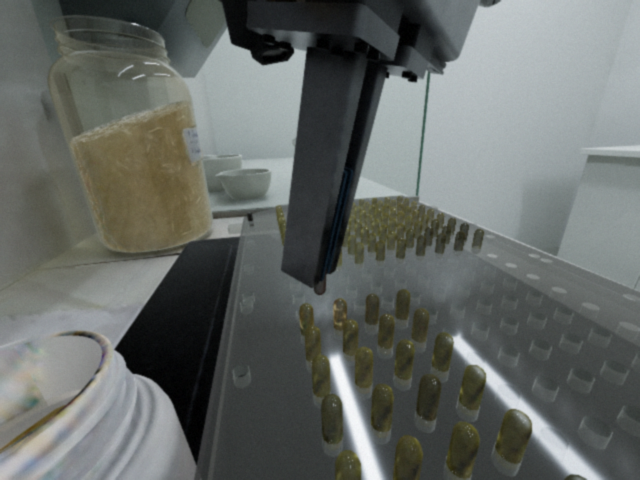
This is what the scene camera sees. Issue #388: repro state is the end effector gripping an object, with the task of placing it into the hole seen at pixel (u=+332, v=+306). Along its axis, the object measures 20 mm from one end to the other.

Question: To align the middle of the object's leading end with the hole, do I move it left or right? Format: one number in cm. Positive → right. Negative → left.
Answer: 0.62
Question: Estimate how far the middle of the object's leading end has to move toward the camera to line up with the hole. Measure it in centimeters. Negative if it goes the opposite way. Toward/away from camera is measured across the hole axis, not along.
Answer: 0.06
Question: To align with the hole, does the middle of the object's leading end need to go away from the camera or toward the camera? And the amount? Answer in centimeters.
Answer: Toward, 0.06 cm
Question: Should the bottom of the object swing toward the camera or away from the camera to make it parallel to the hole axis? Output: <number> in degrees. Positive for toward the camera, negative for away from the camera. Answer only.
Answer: 2
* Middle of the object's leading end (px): [319, 294]
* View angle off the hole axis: 55°
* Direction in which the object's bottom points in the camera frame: [-0.03, 0.92, 0.39]
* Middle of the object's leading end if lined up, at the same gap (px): [331, 294]
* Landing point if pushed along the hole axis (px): [320, 306]
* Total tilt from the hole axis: 4°
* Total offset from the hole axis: 0.62 cm
